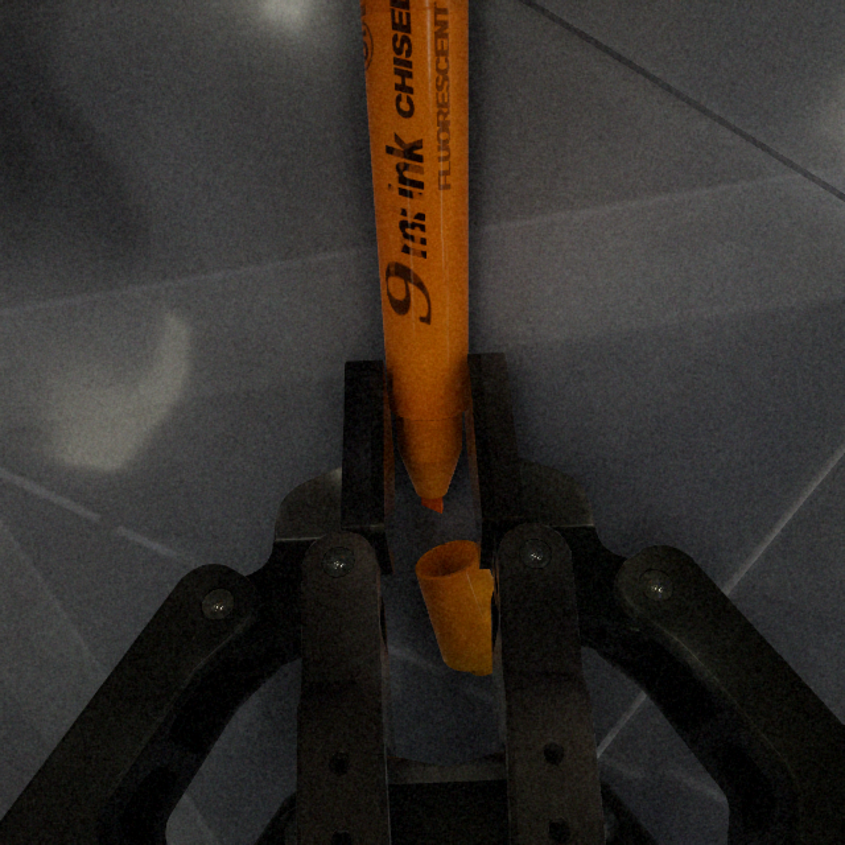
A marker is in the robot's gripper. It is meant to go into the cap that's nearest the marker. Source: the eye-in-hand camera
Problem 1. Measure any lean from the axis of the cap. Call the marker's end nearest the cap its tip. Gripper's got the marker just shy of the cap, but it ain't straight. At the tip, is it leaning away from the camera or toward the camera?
Away

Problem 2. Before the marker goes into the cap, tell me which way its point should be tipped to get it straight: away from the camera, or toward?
Toward

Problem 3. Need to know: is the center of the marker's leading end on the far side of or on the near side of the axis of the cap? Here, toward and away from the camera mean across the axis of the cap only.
Far side

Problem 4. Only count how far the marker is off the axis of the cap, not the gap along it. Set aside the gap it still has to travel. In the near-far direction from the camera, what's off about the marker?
It's too far from the camera.

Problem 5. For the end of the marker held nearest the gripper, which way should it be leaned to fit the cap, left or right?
left
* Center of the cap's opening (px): [447, 558]
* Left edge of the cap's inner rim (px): [419, 569]
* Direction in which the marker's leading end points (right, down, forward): [0.04, 0.91, 0.41]
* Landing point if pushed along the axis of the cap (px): [450, 554]
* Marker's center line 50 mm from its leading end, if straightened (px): [360, 301]
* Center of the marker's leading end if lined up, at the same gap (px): [432, 515]
